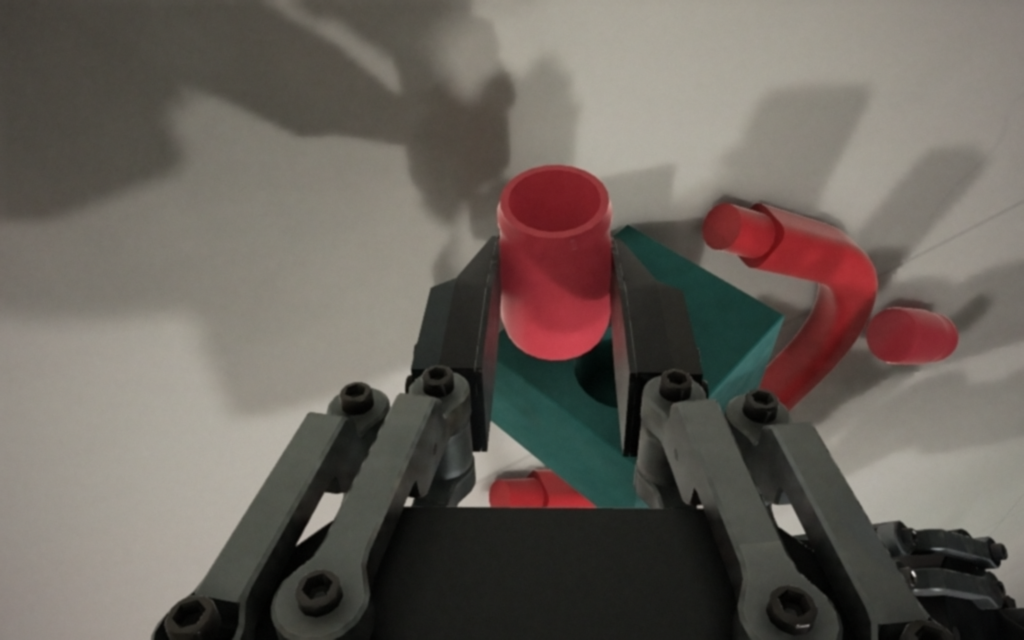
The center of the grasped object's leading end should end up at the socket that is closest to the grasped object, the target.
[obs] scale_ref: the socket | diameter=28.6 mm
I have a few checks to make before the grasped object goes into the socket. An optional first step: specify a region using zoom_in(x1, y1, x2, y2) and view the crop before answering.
zoom_in(350, 120, 740, 510)
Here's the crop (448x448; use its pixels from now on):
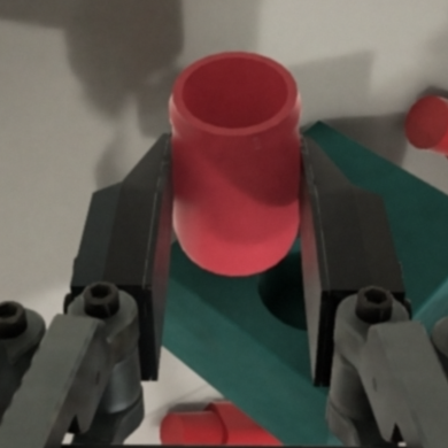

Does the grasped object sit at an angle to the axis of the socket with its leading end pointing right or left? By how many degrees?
0 deg

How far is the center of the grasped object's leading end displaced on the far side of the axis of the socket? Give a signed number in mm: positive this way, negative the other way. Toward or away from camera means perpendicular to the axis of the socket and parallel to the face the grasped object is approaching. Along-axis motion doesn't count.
-3.3

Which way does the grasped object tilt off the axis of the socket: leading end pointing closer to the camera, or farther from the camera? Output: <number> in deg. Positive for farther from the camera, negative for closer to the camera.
-1

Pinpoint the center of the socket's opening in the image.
(315, 282)

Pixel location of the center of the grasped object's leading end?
(236, 233)

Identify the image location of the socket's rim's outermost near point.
(314, 332)

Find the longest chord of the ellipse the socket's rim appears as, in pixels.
119 px

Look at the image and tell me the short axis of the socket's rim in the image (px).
96 px

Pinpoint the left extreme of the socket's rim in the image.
(256, 279)

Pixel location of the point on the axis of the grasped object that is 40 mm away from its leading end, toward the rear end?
(234, 99)

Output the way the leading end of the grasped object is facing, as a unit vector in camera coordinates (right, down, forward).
[0.05, 0.64, 0.77]

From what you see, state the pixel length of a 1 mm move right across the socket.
4.1

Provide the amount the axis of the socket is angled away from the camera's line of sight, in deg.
36 deg

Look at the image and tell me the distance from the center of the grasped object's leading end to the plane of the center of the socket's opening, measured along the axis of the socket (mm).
21.7 mm

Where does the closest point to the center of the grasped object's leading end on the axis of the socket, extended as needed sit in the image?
(321, 226)

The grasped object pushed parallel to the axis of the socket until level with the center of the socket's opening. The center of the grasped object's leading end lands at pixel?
(236, 288)
